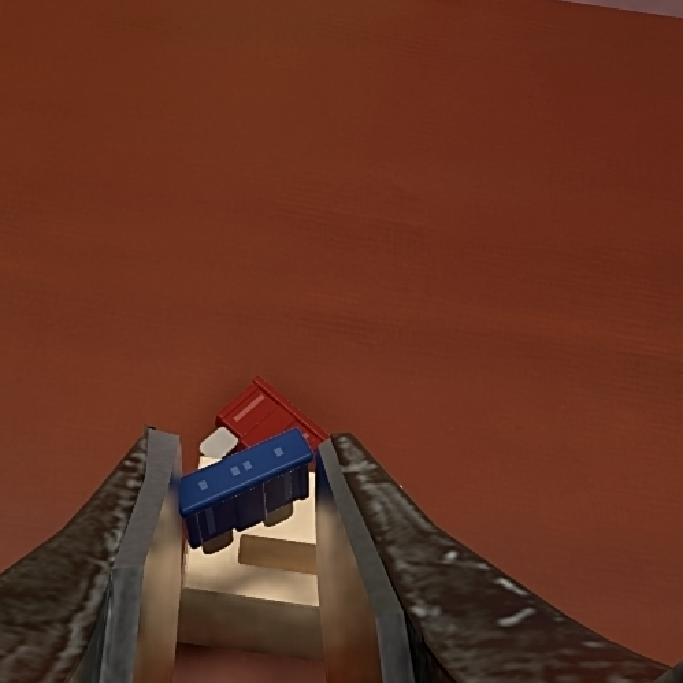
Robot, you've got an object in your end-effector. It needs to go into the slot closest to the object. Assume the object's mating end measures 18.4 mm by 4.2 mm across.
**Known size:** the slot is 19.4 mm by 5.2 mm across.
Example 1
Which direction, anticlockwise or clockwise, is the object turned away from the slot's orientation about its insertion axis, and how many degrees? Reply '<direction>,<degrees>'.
anticlockwise,31

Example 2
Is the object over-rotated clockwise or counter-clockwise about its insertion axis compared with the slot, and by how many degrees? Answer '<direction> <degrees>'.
counter-clockwise 31

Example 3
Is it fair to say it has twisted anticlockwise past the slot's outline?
Yes

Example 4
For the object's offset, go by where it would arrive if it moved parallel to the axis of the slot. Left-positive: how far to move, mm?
-8.2 mm

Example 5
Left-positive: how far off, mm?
8.2 mm

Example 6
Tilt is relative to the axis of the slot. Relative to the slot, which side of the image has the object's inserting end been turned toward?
Right

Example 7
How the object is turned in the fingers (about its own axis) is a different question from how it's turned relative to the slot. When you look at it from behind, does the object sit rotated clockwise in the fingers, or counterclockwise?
counterclockwise

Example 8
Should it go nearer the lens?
No

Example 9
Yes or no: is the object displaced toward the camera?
Yes

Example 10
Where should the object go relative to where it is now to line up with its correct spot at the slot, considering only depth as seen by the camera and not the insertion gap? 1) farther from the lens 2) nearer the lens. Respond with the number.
1
